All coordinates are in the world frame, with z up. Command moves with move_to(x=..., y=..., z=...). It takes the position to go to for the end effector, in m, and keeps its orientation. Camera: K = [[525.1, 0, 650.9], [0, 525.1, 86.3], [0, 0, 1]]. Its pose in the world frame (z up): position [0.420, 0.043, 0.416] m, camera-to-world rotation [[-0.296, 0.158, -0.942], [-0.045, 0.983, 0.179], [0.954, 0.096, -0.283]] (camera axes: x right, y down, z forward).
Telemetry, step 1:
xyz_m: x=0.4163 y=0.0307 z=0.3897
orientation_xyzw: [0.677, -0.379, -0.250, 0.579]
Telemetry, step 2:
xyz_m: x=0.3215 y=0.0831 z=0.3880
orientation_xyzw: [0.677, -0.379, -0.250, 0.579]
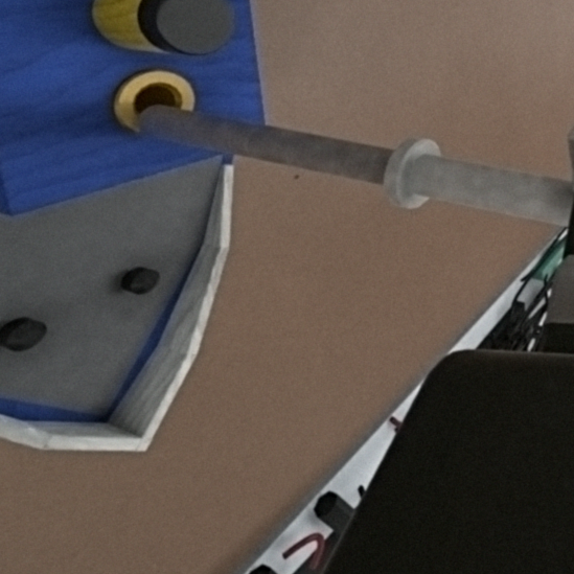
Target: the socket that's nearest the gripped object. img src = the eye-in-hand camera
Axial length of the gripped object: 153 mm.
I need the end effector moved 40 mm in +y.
move_to(x=0.3215, y=0.1231, z=0.3880)
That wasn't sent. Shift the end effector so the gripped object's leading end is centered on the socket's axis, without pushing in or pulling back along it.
move_to(x=0.3182, y=0.0798, z=0.3880)
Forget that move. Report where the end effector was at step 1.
x=0.4163 y=0.0307 z=0.3897
